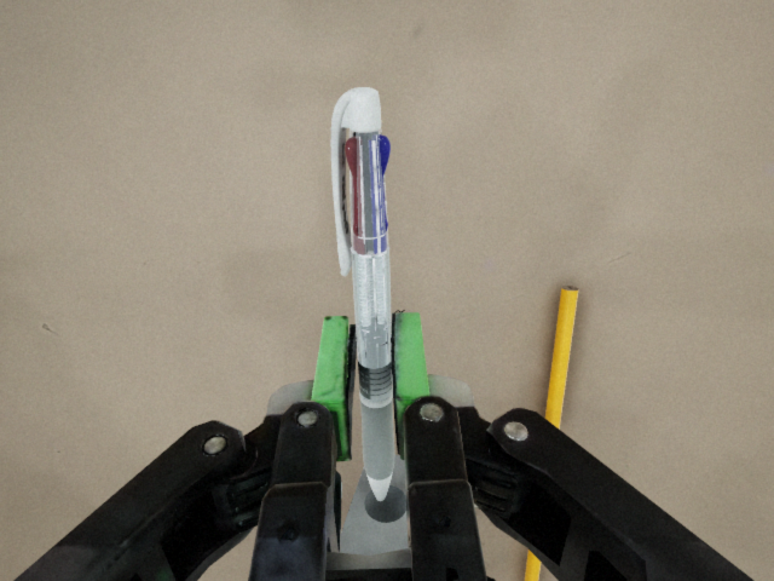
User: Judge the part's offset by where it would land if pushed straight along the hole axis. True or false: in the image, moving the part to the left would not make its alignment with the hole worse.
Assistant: False
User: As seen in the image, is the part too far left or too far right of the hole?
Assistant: Too far left
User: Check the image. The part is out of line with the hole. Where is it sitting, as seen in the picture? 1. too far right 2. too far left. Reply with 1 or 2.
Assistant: 2
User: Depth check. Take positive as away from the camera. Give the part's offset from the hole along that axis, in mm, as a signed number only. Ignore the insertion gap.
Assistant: +1.6
